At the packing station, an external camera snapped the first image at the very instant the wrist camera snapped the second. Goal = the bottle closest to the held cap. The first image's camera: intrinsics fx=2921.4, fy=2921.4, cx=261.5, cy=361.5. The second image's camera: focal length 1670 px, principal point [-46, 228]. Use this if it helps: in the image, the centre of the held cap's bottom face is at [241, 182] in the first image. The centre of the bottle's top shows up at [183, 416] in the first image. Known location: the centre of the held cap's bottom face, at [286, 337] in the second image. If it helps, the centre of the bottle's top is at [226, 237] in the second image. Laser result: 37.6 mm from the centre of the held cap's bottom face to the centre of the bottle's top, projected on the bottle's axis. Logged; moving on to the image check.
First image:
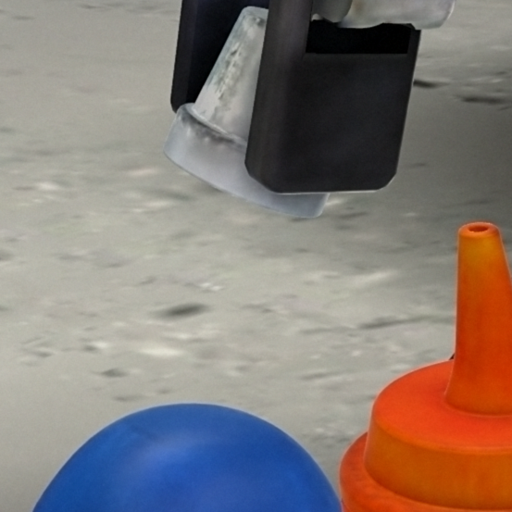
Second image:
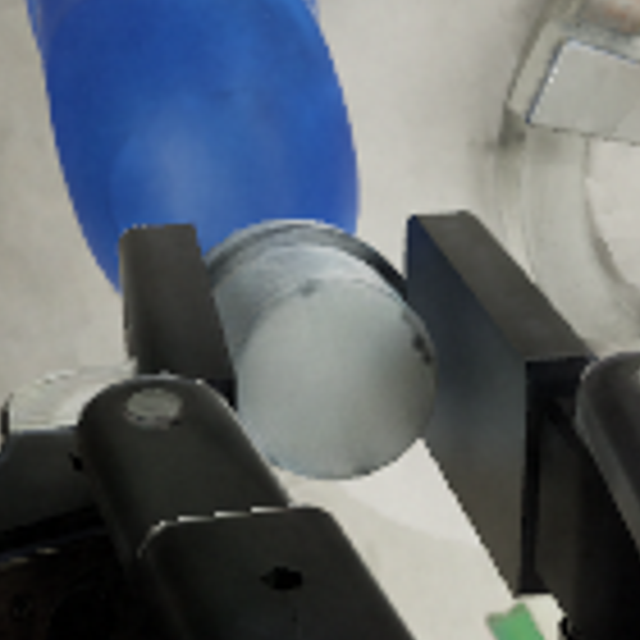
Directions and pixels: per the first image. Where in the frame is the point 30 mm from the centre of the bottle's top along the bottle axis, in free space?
[192, 229]
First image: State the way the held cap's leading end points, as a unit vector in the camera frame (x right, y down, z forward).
[-0.38, 0.89, 0.24]
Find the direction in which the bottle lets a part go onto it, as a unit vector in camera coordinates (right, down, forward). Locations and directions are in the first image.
[-0.05, 0.93, 0.36]
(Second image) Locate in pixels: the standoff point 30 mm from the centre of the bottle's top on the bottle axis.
[252, 354]
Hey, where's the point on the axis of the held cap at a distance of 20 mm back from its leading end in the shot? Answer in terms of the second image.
[326, 372]
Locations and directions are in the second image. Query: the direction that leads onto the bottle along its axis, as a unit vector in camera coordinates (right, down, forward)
[0.05, -0.43, 0.90]
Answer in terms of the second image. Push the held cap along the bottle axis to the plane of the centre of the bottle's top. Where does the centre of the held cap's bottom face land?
[247, 191]
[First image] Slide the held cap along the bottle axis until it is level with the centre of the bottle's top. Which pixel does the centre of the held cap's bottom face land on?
[228, 417]
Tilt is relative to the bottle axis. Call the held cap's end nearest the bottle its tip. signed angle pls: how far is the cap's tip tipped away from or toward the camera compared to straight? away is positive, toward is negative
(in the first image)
-6.0°
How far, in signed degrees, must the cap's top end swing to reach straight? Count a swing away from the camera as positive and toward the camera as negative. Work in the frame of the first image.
-6.0°
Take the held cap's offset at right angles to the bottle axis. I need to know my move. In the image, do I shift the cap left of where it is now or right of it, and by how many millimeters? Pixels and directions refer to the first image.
Left of it, 7 mm
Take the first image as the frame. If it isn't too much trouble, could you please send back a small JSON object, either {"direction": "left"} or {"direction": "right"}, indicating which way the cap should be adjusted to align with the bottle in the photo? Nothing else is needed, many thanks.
{"direction": "left"}
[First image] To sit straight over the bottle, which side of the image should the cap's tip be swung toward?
Right
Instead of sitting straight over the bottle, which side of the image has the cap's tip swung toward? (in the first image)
Left
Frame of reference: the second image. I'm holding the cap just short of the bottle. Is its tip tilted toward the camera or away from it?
Away from the camera.
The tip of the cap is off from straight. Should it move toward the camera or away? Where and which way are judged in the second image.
toward
